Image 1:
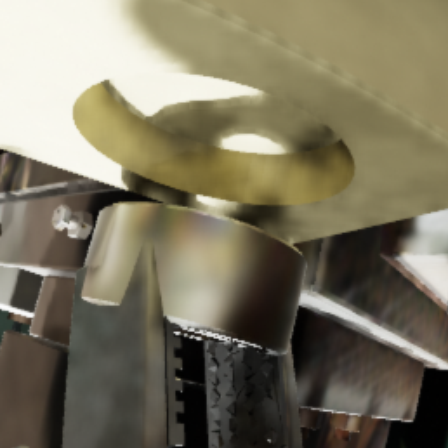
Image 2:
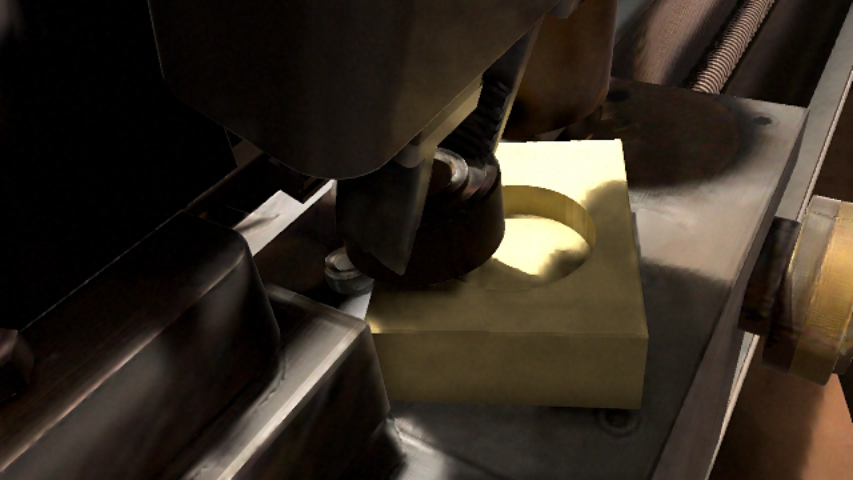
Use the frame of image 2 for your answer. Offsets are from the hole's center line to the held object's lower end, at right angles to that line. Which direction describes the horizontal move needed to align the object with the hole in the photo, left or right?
Right

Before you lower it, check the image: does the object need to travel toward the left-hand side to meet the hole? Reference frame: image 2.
No

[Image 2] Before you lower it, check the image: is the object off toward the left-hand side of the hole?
Yes

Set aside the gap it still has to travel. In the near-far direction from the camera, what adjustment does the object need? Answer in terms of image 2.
Move it farther from the camera.
